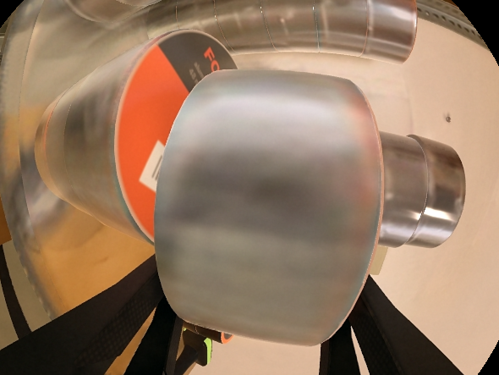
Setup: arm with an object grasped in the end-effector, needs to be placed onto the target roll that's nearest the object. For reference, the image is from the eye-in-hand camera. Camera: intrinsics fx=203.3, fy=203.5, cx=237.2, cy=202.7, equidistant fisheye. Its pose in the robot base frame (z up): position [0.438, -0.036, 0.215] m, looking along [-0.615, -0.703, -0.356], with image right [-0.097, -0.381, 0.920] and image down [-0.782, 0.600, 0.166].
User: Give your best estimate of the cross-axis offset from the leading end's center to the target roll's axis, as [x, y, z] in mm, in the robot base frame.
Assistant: [24.5, -18.0, 0.0]
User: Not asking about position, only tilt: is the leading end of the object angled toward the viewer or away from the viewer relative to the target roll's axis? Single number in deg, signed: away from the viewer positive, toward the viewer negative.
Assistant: -9
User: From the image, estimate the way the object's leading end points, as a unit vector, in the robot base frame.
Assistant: [0.07, 0.14, -0.99]
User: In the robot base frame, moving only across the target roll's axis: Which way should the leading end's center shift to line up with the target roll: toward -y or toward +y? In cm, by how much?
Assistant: 1.8 cm -y
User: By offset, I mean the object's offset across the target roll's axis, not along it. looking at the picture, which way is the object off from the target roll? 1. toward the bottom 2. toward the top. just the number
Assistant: 1
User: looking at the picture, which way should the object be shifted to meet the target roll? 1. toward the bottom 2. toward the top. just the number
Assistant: 2
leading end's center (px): [225, 198]
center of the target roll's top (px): [211, 141]
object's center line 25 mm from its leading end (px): [272, 205]
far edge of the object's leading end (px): [247, 191]
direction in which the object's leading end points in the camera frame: [-0.97, -0.13, 0.21]
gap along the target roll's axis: 1.3 cm
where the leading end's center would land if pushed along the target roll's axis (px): [203, 195]
